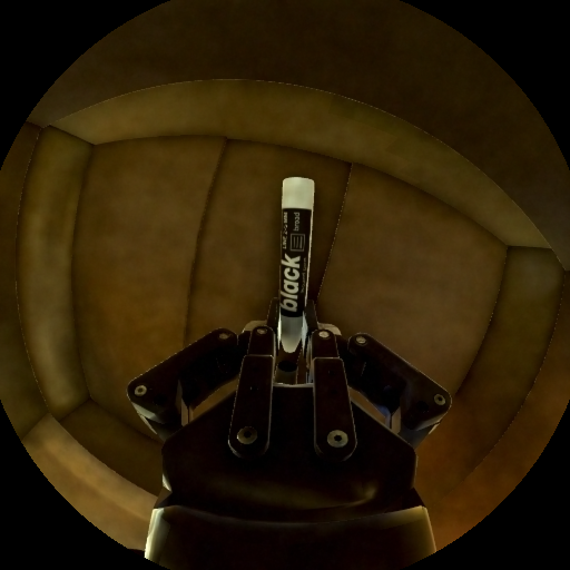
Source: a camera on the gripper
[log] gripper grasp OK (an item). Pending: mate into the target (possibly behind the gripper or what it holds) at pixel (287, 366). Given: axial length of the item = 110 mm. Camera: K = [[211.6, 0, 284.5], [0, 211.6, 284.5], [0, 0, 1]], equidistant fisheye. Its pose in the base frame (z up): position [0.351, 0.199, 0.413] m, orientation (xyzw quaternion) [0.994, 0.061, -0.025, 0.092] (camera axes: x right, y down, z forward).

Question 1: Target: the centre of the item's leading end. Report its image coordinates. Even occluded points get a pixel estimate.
[289, 349]
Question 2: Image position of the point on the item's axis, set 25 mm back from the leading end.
[291, 316]
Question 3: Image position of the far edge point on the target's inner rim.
[288, 361]
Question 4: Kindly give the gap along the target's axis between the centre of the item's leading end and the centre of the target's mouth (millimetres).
14.4
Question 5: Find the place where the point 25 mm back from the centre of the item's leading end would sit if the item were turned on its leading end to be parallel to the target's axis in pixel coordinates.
[294, 315]
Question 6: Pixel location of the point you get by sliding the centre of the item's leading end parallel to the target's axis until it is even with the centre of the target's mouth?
[287, 366]
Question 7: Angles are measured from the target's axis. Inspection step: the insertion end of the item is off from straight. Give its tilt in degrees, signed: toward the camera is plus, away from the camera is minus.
-5°
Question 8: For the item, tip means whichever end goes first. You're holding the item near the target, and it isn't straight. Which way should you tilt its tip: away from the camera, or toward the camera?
toward
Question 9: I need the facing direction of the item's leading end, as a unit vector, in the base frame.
[0.07, -0.99, -0.08]
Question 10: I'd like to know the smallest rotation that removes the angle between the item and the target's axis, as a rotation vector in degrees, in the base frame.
[-5, 0, -4]
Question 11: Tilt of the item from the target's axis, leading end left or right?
Right
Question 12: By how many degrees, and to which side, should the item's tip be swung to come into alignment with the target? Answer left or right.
4 degrees, left
